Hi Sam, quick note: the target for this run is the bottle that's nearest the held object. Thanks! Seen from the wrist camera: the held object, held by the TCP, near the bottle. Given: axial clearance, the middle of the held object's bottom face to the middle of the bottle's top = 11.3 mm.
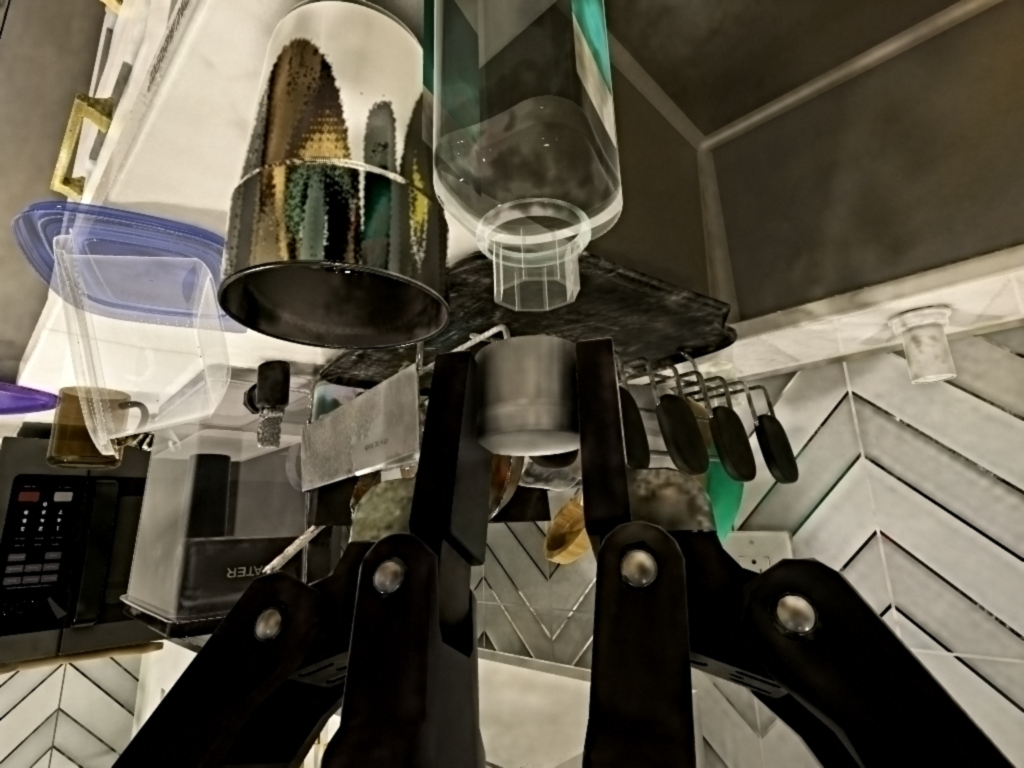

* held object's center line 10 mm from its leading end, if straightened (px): [531, 403]
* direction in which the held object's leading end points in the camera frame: [-0.03, -0.94, 0.34]
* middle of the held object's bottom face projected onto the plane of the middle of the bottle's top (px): [527, 308]
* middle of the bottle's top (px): [536, 295]
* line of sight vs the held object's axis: 68°
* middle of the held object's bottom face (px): [529, 357]

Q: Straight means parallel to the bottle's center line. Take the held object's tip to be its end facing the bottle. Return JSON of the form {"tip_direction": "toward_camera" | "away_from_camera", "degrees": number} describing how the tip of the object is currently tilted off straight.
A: {"tip_direction": "away_from_camera", "degrees": 5}

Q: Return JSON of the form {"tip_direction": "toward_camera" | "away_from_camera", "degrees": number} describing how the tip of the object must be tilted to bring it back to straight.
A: {"tip_direction": "toward_camera", "degrees": 5}

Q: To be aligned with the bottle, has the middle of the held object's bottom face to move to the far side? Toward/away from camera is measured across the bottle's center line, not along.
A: no

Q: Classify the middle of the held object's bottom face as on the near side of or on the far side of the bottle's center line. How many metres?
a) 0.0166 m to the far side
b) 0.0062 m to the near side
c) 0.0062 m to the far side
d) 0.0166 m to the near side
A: c
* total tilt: 5°
